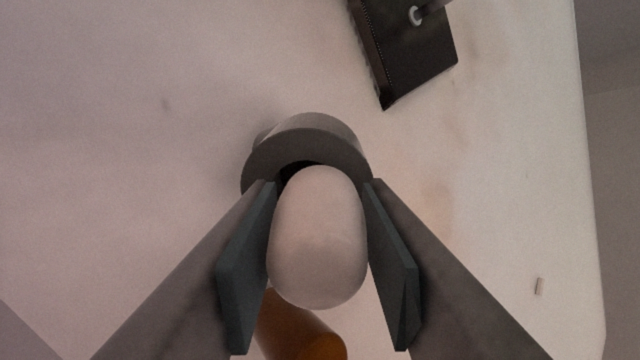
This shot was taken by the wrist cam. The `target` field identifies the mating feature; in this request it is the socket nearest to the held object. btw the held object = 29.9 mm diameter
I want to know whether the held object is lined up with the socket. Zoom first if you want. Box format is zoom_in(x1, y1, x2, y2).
zoom_in(210, 110, 450, 350)
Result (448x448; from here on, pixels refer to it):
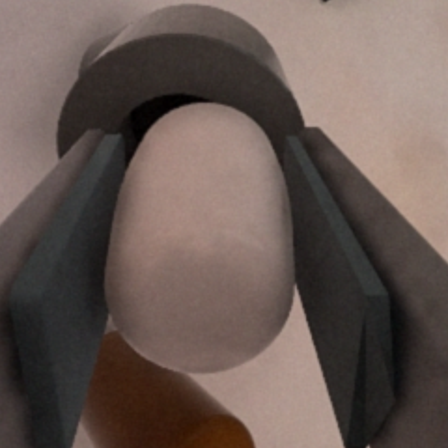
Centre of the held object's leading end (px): x=205, y=169
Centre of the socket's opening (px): x=181, y=159
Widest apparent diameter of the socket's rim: 139 px
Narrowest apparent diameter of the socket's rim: 122 px
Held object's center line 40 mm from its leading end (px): x=198, y=291
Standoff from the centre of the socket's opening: 4.3 mm
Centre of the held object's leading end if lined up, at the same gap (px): x=179, y=169
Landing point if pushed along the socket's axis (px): x=206, y=160
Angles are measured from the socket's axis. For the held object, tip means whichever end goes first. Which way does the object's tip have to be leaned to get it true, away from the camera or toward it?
Toward
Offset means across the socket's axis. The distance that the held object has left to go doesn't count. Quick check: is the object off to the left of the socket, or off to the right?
It's off to the right.
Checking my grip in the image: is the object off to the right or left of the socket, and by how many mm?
Right, 5.6 mm
